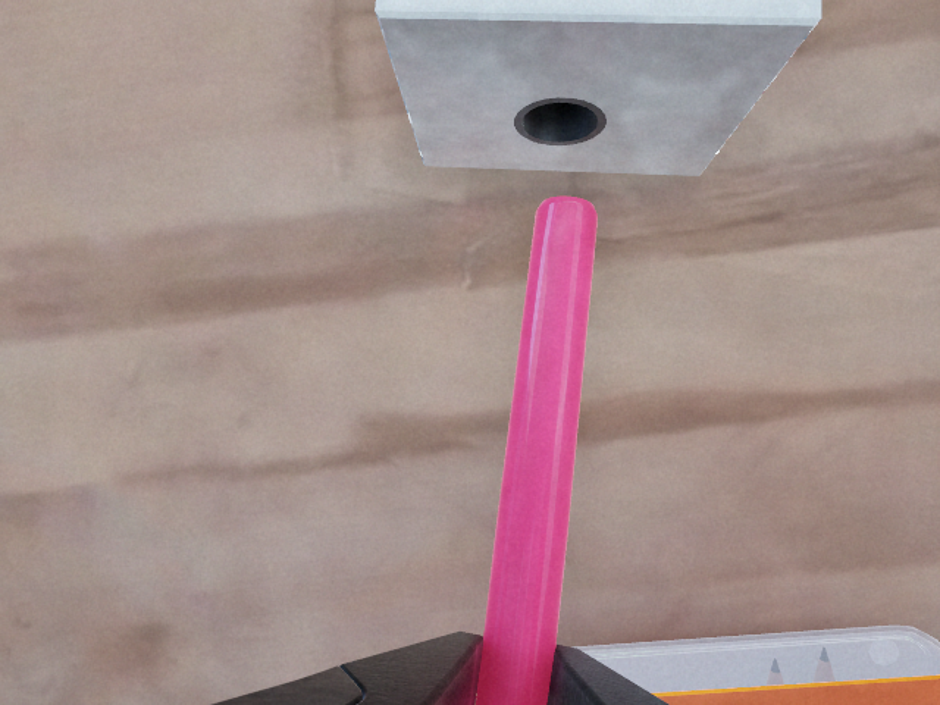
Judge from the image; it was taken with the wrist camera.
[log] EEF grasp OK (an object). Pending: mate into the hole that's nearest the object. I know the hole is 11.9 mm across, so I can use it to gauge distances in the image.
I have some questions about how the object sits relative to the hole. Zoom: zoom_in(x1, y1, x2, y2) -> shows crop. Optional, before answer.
zoom_in(370, 10, 830, 470)
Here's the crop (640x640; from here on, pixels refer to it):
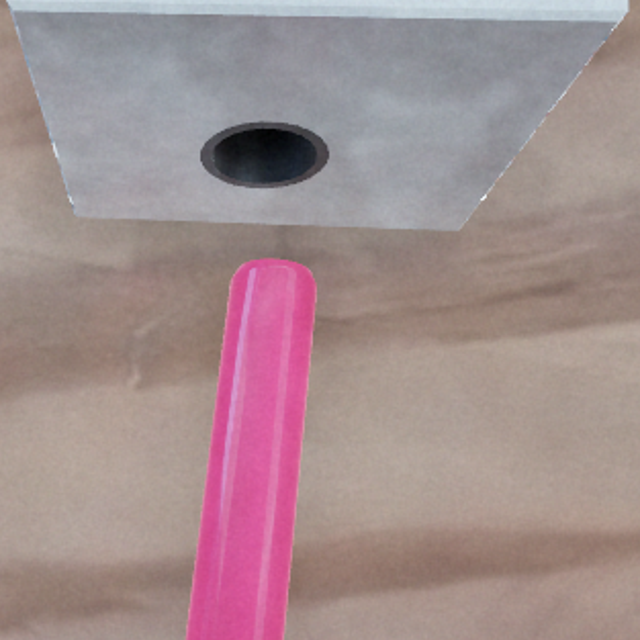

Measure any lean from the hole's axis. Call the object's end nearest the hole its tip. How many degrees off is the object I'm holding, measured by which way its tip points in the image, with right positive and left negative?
3.4°

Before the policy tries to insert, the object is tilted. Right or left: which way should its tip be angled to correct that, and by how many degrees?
Left, 3.4 degrees

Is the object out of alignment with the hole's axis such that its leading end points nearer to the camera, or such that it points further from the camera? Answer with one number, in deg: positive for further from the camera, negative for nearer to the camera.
-1.0
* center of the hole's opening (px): (263, 157)
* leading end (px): (274, 272)
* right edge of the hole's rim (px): (317, 157)
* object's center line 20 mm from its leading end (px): (255, 449)
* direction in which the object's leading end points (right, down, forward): [0.12, -0.99, 0.10]
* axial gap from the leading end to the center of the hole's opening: 14.1 mm
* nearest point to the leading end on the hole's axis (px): (257, 275)
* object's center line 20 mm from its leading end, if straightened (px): (266, 450)
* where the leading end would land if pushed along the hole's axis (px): (280, 153)
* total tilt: 3.5°
